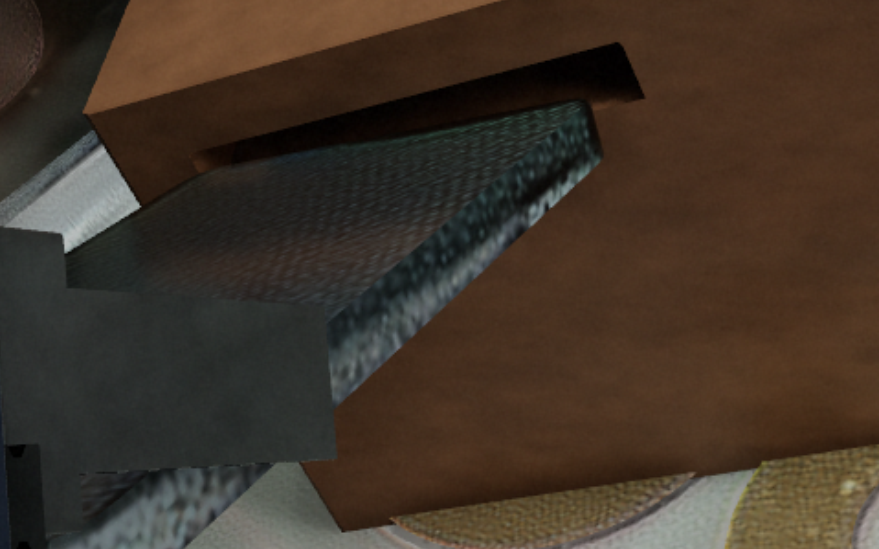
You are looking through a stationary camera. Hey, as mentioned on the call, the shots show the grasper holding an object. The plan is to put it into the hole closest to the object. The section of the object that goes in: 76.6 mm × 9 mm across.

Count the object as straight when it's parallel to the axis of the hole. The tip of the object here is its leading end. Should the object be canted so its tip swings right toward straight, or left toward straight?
Left

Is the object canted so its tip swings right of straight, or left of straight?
Right

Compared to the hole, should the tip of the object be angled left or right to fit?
Left.

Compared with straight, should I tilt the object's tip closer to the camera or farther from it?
Closer to the camera.

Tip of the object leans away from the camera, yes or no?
Yes

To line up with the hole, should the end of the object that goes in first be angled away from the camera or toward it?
toward
